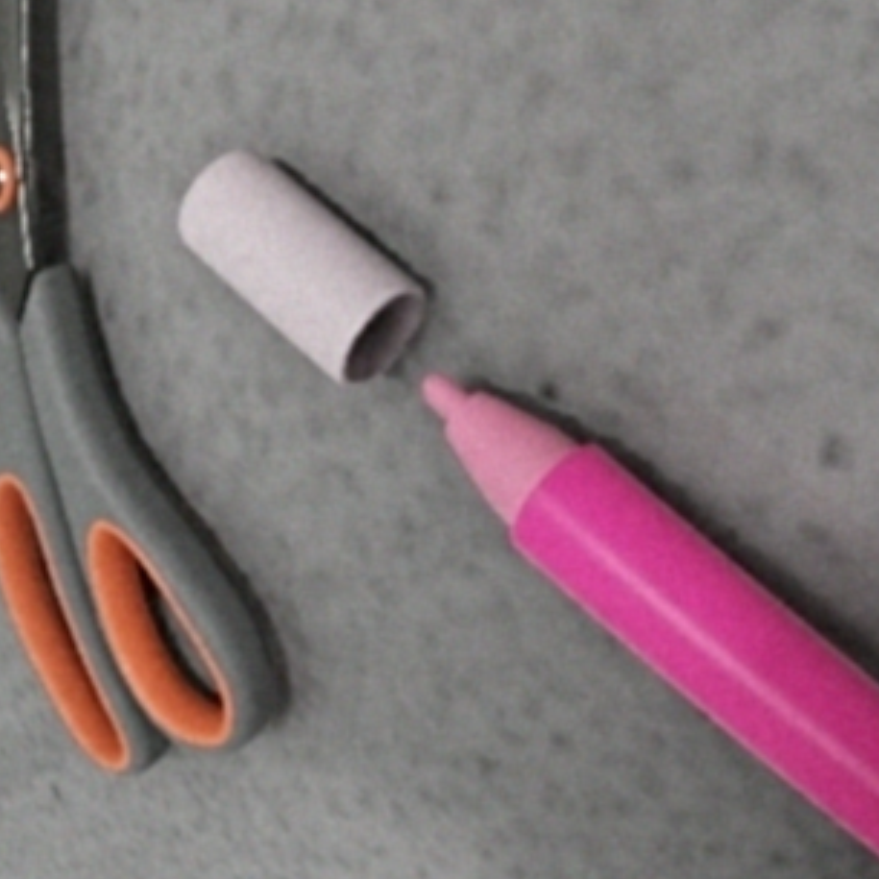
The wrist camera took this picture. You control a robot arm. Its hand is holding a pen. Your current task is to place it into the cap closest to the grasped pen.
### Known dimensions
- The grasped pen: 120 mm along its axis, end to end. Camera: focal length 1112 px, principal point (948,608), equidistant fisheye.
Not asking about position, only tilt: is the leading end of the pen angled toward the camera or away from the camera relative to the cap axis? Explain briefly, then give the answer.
If it were straight, the pen would be seen about 69° from end-on
It's seen about 65° from end-on
Its back end leans 69 - 65 = 4° toward the camera, so its leading end points away from the camera
Answer: Away

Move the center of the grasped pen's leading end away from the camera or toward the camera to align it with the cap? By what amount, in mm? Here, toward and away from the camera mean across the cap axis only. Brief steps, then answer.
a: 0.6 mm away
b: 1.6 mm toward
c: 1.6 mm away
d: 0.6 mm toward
Leading end at (429,382), cap at (383,338)
Gap along the axis ≈ 9.9 mm
Pushed straight in, it lands at (377,337)
Its miss has a component of 4.9 px toward the camera
Scale that way ≈ 3.04 px/mm
Offset = 4.9 / 3.04 = 1.6 mm
Answer: c

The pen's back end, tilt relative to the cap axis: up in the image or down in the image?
Down

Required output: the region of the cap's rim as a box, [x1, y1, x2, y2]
[343, 292, 421, 383]

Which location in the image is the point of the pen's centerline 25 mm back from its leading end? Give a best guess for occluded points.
(567,505)

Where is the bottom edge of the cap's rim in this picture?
(348,381)

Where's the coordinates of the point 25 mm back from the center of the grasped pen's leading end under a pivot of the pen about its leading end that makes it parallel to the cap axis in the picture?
(574,502)
